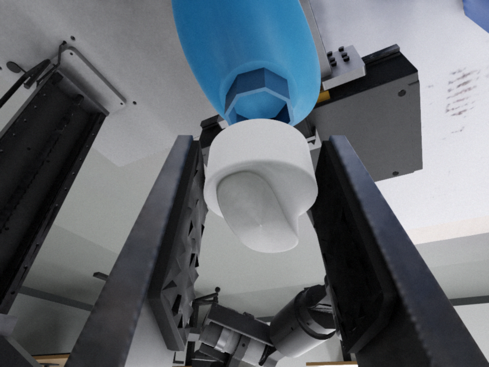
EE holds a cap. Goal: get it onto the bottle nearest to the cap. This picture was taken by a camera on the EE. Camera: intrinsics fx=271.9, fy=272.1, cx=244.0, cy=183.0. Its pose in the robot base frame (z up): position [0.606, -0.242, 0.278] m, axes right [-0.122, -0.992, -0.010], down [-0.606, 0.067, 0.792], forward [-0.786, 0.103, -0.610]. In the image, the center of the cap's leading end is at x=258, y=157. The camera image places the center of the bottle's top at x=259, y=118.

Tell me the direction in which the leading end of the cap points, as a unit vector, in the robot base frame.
[0.03, 0.00, -1.00]
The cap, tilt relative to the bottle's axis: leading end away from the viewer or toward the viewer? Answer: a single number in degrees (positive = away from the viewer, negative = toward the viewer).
-2
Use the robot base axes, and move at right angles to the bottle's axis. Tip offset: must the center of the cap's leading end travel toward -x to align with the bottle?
yes
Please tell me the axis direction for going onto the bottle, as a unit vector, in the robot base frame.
[0.00, 0.00, -1.00]
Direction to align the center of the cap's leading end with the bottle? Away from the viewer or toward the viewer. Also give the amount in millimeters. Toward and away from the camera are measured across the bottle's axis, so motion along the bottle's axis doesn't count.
away, 3 mm
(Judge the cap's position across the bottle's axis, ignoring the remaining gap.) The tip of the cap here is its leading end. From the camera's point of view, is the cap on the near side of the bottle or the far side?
The near side.
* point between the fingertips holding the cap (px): x=259, y=173
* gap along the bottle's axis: 23 mm
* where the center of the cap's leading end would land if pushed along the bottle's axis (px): x=257, y=111
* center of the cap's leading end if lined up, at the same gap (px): x=261, y=163
